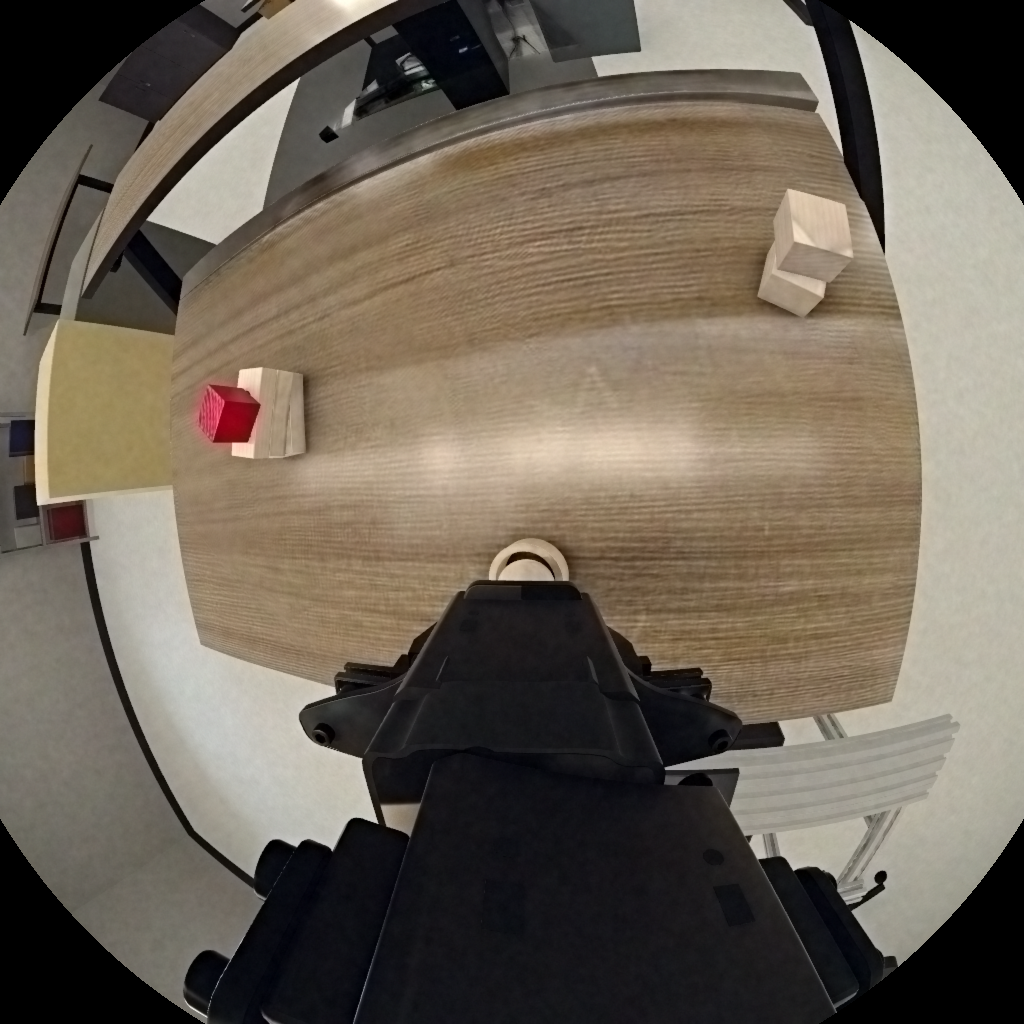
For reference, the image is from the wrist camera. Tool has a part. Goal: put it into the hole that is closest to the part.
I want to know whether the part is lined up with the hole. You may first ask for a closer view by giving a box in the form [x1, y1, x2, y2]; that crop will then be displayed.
[470, 490, 610, 630]
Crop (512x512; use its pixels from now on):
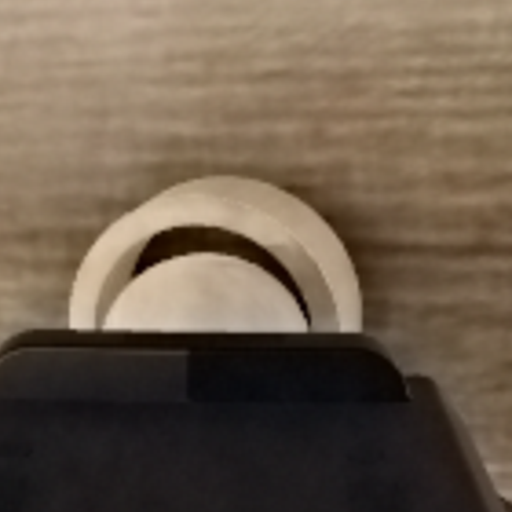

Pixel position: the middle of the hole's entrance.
(201, 335)

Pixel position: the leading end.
(205, 355)

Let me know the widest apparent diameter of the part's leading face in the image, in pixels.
212 px

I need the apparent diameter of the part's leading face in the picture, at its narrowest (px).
202 px

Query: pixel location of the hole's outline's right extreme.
(312, 344)

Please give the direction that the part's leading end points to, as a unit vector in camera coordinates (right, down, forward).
[0.04, -0.10, 0.99]

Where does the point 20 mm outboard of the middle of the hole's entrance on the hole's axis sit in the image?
(159, 376)

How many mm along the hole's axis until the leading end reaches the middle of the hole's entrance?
7 mm

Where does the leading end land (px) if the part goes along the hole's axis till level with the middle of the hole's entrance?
(219, 341)

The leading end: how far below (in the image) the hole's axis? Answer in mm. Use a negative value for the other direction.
1

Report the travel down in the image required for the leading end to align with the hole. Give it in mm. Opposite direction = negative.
-1

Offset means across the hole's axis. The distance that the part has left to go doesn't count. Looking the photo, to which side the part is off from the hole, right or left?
Right

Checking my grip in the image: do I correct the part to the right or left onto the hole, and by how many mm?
Left, 3 mm

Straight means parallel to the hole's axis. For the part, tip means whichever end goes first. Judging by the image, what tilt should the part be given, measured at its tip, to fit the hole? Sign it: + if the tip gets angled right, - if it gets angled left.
15.6°

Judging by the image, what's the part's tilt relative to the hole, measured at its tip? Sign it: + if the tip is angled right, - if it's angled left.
-15.6°

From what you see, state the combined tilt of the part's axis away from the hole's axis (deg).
15.6°
